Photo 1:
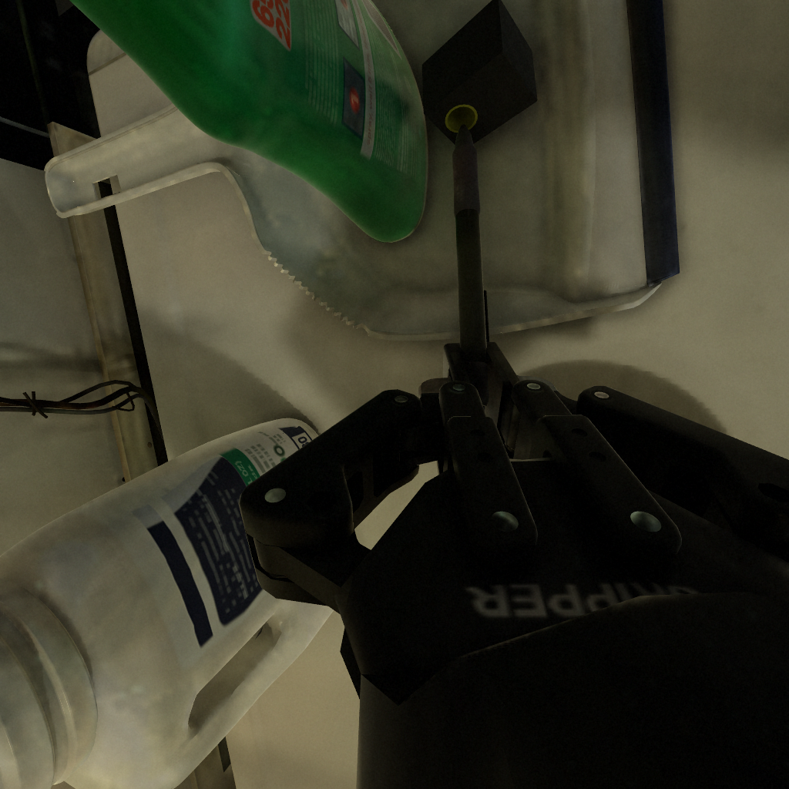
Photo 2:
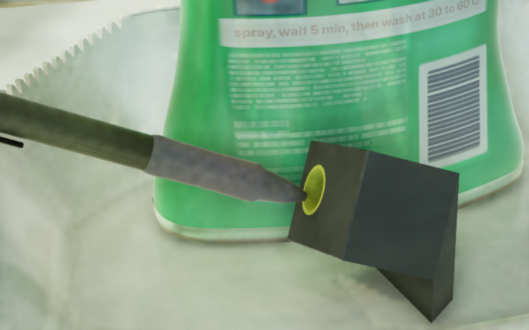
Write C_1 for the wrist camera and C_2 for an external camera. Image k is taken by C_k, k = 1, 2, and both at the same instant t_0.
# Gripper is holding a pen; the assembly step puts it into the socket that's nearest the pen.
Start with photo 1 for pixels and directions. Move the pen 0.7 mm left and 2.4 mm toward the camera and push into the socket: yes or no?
No. Swing the pen's back end 2.0° away from the camera, pivoting on its leading end. Then make that move, and guide it straight in.
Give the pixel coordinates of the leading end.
[463, 126]
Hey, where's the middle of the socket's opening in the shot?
[461, 119]
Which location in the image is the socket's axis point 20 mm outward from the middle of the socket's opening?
[463, 156]
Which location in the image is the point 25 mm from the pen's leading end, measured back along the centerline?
[465, 172]
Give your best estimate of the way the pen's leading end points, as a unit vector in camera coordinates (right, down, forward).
[0.01, -0.97, 0.26]
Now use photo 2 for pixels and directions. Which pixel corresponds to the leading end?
[305, 196]
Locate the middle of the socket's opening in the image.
[313, 189]
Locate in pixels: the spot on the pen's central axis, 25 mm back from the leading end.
[224, 174]
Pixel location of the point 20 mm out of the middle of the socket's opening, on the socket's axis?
[248, 174]
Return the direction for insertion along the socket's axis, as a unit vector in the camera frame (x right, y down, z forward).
[0.91, 0.22, 0.36]
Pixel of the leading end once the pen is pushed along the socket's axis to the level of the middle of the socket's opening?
[310, 198]
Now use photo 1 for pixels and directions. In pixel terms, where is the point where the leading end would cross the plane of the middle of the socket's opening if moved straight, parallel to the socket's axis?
[463, 123]
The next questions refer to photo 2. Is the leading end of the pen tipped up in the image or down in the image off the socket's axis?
down
